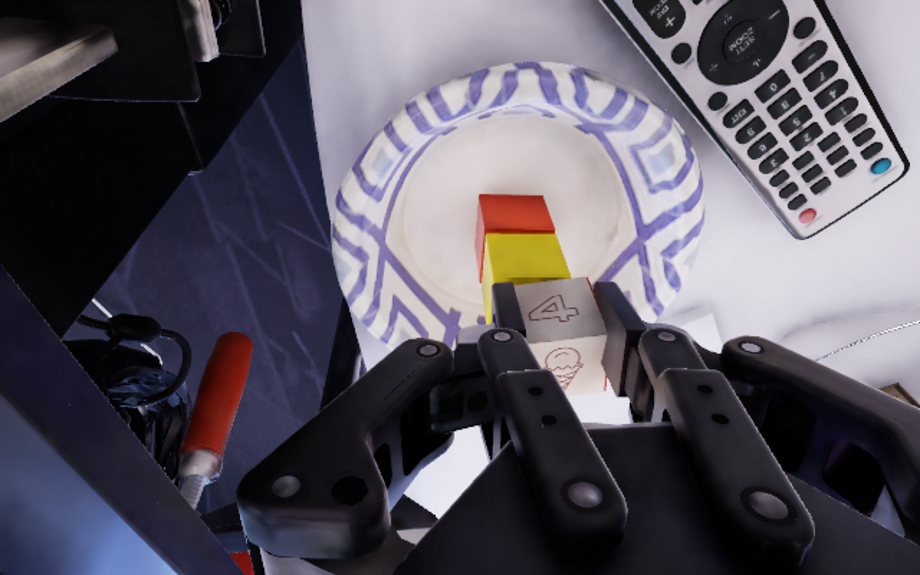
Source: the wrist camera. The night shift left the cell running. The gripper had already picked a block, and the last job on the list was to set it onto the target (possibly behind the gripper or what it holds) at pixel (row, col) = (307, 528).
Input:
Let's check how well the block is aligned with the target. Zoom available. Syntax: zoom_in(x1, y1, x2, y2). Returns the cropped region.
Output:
zoom_in(460, 220, 640, 400)
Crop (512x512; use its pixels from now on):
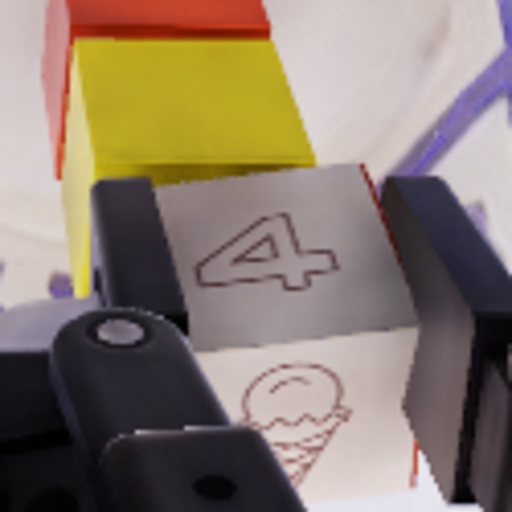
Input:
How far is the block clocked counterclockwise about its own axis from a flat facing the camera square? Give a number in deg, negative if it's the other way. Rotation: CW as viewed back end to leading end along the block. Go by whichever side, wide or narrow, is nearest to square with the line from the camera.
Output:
-10
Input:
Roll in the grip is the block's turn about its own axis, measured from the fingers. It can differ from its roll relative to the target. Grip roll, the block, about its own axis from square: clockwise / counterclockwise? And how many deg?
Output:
7 deg counterclockwise
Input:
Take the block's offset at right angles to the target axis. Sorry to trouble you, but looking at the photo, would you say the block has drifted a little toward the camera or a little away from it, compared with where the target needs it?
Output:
toward
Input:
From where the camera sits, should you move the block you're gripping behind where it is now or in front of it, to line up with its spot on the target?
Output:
Behind
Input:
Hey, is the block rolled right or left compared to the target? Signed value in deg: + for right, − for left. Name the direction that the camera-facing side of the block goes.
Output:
-9
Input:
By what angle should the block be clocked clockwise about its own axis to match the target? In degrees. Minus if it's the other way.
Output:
9
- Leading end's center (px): (244, 258)
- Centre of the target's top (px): (195, 249)
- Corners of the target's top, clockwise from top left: (94, 164), (320, 162), (286, 325), (79, 328)
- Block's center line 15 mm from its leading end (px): (266, 341)
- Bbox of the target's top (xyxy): [79, 162, 320, 328]
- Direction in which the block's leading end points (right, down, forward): [-0.04, -0.63, 0.78]
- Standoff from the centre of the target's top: 7.6 mm
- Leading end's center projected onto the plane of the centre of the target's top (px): (234, 220)
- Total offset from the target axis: 6.8 mm
